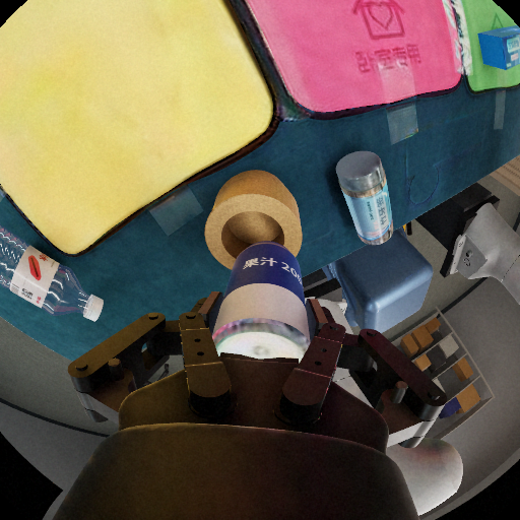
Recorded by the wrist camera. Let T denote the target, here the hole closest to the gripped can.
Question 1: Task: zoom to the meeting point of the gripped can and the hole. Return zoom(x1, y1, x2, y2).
zoom(100, 140, 380, 420)
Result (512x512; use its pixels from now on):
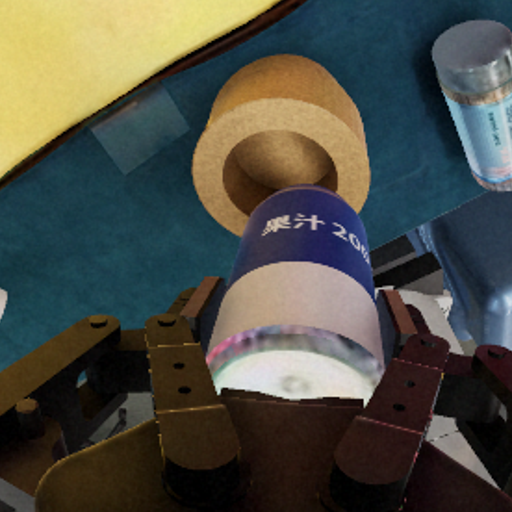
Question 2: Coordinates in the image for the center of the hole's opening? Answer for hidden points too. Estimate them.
(279, 181)
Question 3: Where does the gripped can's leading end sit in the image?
(305, 231)
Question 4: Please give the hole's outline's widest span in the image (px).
116
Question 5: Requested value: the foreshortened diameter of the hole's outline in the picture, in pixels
95
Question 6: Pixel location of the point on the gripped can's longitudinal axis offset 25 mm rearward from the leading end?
(303, 261)
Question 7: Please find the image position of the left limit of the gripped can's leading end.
(254, 225)
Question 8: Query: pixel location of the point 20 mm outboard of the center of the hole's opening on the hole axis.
(275, 206)
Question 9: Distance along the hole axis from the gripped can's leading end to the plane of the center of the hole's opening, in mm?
18.3 mm
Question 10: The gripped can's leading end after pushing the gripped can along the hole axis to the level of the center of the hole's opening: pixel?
(307, 207)
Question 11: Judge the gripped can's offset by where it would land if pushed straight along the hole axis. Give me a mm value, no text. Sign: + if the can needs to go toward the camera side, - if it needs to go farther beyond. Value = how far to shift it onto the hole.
14.3
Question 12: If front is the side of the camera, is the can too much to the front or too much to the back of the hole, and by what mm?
Too much to the back, 14.3 mm.
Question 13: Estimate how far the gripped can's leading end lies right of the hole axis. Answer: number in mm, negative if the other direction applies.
14.9
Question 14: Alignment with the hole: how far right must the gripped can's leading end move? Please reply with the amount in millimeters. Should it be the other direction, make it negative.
-14.9
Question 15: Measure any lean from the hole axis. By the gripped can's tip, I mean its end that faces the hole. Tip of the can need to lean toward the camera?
Yes
